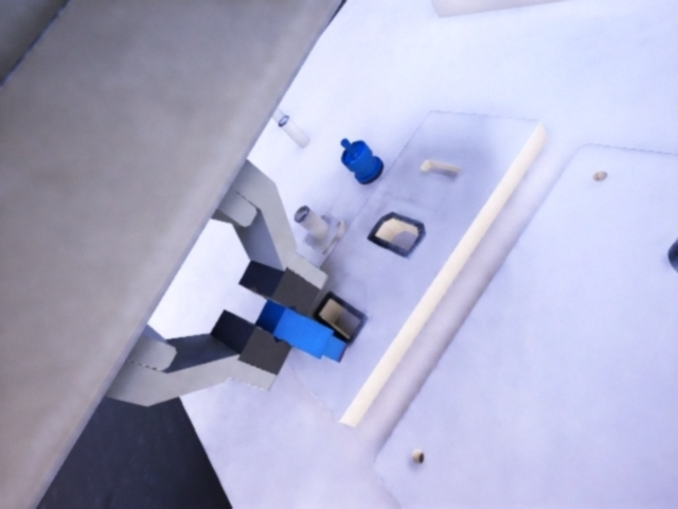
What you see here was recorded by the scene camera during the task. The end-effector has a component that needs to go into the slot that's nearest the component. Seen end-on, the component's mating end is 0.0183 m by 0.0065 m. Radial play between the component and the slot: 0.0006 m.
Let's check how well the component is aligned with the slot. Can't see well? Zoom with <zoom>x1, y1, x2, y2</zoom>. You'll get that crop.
<zoom>230, 230, 430, 430</zoom>
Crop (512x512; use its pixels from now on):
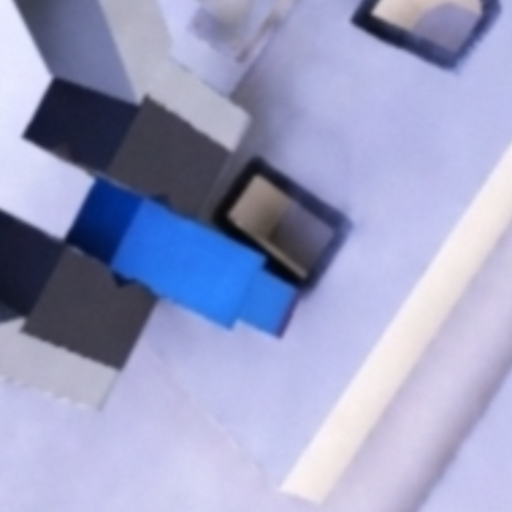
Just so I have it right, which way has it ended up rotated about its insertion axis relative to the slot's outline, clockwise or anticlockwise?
Anticlockwise
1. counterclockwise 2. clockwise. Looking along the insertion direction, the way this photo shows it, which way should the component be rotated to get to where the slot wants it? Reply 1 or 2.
2
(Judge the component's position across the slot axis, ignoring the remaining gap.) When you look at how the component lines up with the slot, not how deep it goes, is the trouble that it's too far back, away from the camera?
No
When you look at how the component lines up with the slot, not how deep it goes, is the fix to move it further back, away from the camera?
Yes
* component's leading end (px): (244, 292)
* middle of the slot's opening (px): (277, 222)
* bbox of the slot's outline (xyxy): [223, 170, 336, 280]
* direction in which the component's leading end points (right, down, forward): [0.59, 0.46, 0.67]
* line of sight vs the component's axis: 43°
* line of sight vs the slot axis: 44°
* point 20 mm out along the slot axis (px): (184, 163)
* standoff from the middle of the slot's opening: 4.0 mm
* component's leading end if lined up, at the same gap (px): (260, 211)
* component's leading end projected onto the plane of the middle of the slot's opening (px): (262, 301)
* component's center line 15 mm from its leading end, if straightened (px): (169, 251)
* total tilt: 1°
